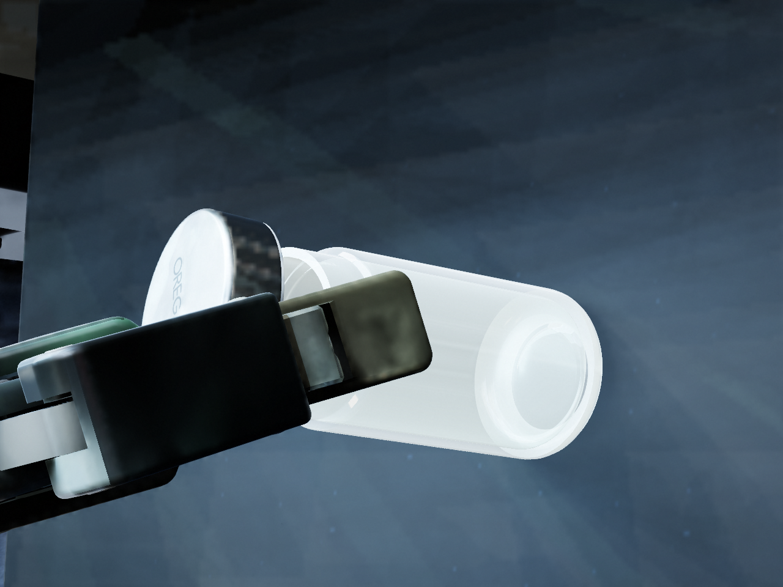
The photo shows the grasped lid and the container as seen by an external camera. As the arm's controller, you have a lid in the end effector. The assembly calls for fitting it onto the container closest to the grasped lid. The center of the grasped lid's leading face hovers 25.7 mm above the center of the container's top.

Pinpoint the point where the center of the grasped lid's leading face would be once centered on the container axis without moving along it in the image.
[189, 315]
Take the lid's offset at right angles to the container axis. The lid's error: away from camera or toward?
Toward the camera.
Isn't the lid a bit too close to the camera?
Yes
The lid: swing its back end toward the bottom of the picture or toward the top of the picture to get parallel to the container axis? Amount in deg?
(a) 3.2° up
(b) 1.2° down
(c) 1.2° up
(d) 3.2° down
d
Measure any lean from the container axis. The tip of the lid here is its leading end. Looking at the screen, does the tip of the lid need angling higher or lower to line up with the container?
Higher
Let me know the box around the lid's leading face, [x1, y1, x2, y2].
[194, 221, 285, 420]
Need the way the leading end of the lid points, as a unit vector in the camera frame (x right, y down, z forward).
[0.87, 0.21, 0.45]
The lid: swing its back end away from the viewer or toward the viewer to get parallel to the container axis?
Toward
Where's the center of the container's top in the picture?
[278, 330]
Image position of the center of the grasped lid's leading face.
[238, 320]
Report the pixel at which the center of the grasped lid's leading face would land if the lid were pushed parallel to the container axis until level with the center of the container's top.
[327, 335]
